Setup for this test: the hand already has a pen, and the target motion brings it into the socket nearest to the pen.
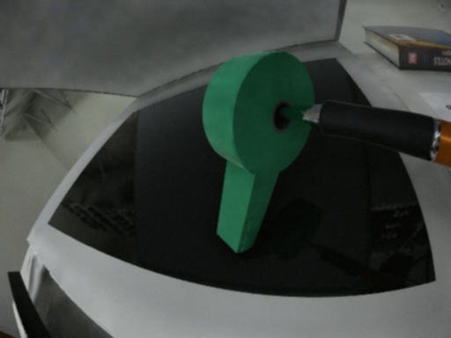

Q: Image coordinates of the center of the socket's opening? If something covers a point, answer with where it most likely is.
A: (283, 116)

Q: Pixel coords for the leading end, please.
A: (281, 111)

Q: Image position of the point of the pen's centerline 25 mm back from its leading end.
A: (344, 119)

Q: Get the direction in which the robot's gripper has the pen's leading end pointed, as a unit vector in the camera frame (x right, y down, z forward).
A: [-0.65, -0.25, 0.72]

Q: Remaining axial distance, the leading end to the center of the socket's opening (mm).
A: 2.4 mm

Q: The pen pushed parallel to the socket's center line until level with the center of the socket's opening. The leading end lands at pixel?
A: (276, 110)

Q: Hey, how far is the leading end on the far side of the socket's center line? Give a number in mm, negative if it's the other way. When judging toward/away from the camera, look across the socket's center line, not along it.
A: -4.7

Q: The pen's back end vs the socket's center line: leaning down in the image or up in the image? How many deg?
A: 6° up

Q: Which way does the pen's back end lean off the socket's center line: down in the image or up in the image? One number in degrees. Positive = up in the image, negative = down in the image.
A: 6

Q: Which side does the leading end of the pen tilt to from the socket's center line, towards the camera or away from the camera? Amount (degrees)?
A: 4° towards

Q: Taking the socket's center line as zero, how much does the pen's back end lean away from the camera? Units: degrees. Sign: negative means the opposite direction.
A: 4
